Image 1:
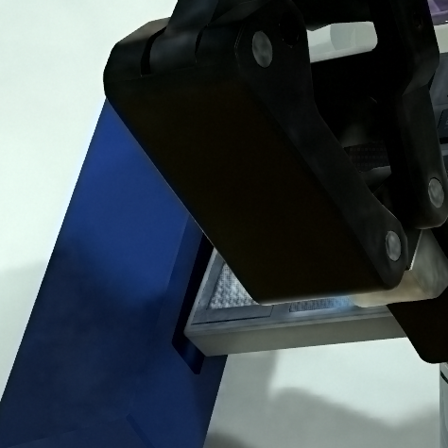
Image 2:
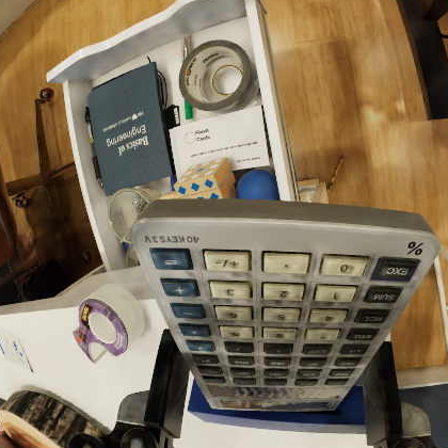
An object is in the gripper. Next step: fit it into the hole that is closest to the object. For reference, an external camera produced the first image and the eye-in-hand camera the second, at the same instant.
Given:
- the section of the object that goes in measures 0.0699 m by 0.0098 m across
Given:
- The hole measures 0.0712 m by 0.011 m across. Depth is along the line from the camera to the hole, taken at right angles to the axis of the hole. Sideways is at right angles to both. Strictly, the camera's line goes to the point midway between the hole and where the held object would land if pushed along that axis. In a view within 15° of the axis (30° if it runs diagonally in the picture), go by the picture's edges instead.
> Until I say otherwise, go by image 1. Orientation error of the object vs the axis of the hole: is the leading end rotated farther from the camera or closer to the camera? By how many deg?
farther, 6°

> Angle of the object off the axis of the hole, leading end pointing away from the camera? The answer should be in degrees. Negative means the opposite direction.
6

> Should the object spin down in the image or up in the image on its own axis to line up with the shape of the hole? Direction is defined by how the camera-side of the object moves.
up

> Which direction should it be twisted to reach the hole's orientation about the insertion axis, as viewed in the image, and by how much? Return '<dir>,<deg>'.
clockwise,6

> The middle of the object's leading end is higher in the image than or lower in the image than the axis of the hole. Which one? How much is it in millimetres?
higher, 4 mm

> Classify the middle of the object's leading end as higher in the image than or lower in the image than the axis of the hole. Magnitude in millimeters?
higher, 4 mm

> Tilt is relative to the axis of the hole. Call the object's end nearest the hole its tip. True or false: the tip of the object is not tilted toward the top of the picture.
False

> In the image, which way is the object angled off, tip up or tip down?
Tip up

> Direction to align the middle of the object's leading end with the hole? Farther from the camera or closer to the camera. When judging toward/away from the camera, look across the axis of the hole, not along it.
closer

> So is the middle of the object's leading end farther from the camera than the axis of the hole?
yes
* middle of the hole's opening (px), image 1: (218, 244)
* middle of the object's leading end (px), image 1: (239, 216)
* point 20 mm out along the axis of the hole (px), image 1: (302, 220)
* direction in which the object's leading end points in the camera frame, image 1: [-0.82, 0.11, 0.57]
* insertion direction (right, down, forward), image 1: [-0.84, 0.25, 0.48]
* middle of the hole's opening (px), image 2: (282, 402)
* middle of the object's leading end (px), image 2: (273, 403)
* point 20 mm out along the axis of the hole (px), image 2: (277, 393)
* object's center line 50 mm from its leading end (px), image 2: (275, 370)
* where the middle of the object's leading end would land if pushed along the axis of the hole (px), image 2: (274, 405)
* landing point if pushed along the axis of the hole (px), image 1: (216, 222)
